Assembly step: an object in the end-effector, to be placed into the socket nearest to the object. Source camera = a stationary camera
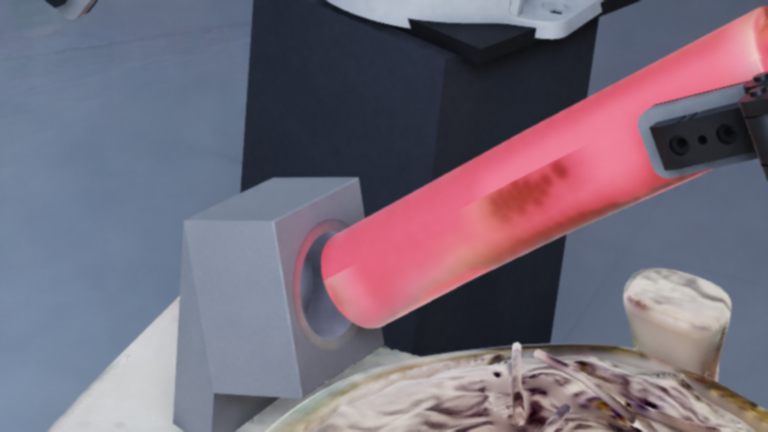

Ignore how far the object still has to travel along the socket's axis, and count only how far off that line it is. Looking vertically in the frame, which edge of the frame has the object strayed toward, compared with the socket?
The top edge
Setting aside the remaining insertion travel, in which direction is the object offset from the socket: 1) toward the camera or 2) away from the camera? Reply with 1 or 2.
2
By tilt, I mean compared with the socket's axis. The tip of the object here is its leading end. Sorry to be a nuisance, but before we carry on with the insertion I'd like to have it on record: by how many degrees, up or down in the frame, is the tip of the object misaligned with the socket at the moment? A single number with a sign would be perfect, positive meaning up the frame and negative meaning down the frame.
-22°
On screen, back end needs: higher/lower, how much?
Lower, 22°
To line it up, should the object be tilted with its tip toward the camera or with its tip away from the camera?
Tilt it 10° with its tip toward the camera.
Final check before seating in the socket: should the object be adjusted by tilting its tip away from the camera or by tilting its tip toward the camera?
It should be adjusted by tilting its tip 10° toward the camera.
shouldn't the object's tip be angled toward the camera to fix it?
yes
